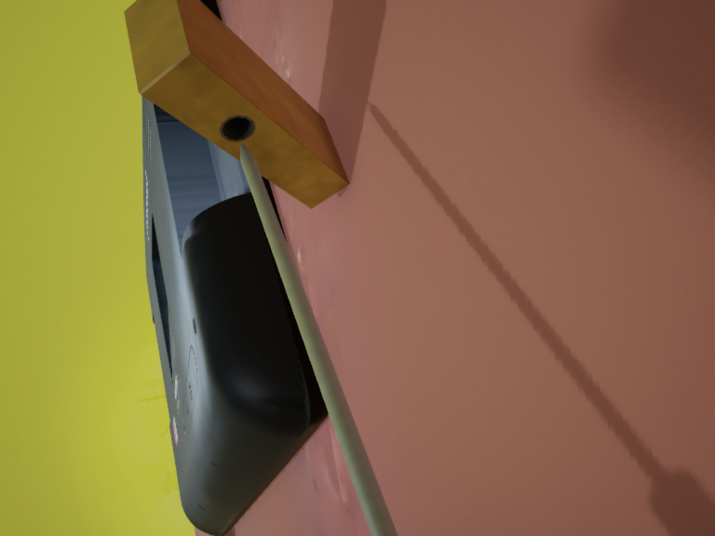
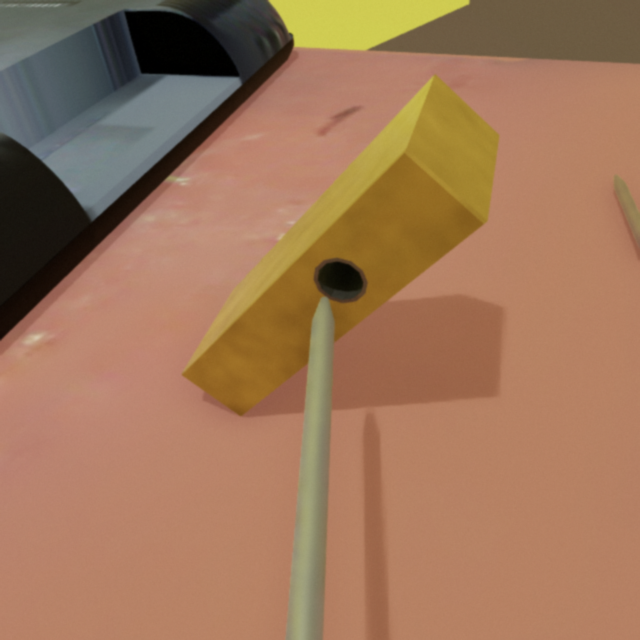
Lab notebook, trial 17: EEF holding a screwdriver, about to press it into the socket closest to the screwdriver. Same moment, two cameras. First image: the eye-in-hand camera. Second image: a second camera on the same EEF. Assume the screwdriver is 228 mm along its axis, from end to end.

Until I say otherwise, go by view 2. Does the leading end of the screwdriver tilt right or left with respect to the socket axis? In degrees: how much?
Left, 11 degrees
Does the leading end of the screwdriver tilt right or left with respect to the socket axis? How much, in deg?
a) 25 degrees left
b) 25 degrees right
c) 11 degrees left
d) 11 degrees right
c
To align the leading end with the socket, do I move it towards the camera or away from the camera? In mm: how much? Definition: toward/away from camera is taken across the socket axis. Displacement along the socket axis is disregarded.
Towards, 1 mm
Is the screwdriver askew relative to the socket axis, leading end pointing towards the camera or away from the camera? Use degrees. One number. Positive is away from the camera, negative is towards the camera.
7
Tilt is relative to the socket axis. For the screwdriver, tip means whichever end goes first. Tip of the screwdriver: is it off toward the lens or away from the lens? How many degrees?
Away from the lens, 7°
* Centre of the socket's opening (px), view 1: [237, 128]
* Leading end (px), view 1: [242, 146]
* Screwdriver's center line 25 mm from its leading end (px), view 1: [260, 196]
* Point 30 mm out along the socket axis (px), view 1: [259, 205]
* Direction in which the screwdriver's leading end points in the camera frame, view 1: [-0.33, -0.69, 0.64]
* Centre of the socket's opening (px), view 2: [340, 281]
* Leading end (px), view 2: [324, 299]
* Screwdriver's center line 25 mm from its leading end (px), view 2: [318, 392]
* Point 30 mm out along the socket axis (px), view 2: [294, 391]
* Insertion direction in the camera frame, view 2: [0.27, -0.63, 0.73]
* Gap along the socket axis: 6 mm
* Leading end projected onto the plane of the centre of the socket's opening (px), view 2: [332, 282]
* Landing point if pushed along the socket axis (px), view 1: [238, 132]
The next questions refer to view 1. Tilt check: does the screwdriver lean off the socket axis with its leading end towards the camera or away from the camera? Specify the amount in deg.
Away, 13 degrees
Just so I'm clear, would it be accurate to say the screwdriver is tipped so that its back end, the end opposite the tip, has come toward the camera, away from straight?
Yes
